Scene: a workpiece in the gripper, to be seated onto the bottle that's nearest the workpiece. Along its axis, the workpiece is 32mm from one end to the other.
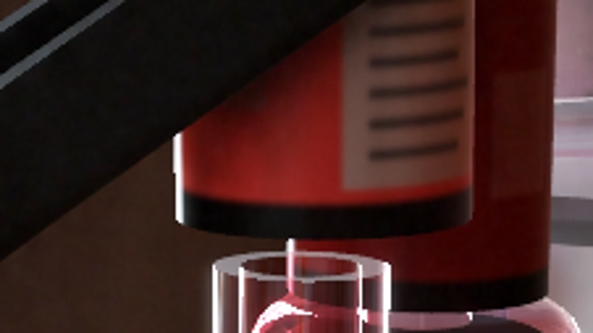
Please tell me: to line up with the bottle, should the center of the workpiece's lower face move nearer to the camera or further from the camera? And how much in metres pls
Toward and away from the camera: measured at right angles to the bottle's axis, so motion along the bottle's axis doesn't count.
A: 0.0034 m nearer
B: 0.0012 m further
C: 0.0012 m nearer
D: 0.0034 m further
D

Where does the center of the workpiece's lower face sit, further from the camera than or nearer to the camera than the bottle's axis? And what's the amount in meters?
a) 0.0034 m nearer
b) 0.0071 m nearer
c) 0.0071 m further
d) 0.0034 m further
a

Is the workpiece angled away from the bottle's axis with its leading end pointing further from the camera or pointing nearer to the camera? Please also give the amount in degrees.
Nearer, 1°

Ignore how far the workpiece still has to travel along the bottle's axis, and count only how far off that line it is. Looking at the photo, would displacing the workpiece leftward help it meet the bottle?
Yes

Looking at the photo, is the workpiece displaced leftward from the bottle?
No

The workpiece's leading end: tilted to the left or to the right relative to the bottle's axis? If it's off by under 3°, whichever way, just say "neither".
neither

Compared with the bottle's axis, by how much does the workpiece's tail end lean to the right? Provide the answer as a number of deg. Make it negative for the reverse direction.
-1

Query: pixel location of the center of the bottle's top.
(301, 266)

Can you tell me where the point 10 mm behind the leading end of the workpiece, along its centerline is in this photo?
(323, 80)

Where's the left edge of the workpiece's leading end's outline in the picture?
(175, 216)

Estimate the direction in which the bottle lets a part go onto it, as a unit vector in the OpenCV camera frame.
[-0.01, 0.98, 0.20]

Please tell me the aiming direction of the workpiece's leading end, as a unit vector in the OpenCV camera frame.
[0.01, 0.98, 0.19]

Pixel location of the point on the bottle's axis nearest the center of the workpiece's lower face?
(302, 208)

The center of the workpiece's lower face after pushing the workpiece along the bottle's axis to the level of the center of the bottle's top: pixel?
(323, 274)
